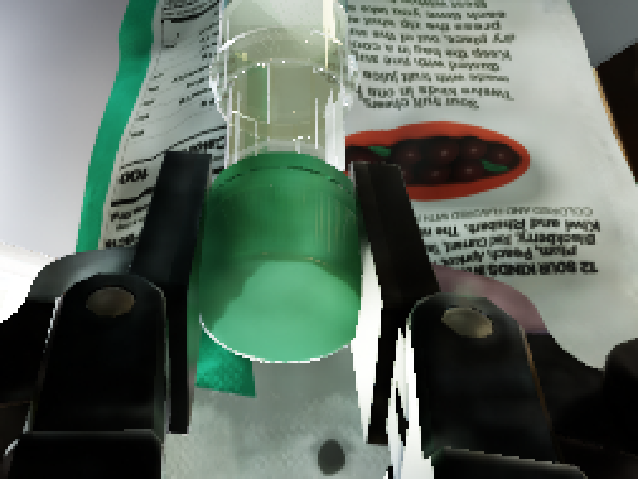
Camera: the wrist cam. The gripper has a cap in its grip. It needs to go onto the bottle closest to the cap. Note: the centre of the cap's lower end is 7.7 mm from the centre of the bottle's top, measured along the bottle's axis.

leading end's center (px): x=283, y=210
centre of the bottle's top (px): x=283, y=173
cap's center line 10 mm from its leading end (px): x=281, y=258
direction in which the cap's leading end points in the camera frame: [0.07, -0.60, 0.80]
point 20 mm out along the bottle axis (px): x=283, y=288
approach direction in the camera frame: [0.04, -0.79, 0.61]
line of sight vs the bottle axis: 58°
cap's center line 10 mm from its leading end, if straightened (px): x=283, y=269
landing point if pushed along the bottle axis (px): x=283, y=168
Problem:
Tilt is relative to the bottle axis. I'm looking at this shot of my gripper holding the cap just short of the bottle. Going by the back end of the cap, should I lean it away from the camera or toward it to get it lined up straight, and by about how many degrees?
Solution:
Away from the camera, 16°
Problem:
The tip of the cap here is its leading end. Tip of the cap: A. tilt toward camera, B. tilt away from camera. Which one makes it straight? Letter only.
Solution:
A
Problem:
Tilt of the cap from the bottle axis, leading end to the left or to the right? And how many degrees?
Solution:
1° right
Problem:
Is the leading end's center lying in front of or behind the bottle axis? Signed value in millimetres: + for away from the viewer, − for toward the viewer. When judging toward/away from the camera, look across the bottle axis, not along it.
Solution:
-2
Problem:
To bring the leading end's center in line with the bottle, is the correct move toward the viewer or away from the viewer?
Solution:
away
